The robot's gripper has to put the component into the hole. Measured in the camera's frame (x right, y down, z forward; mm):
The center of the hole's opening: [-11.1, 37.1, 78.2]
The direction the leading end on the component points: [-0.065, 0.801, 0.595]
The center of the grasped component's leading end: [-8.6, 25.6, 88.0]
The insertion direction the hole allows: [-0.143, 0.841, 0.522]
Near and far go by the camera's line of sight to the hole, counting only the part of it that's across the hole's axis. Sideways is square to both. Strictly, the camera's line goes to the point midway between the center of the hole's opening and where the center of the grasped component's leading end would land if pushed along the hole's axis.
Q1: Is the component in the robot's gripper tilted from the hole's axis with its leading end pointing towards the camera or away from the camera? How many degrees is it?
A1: 5° away
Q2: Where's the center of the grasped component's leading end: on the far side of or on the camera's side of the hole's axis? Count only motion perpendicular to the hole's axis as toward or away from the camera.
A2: far side
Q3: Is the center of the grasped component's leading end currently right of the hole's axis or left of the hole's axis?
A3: right
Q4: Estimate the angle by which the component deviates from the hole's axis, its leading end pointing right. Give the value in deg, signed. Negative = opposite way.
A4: 4
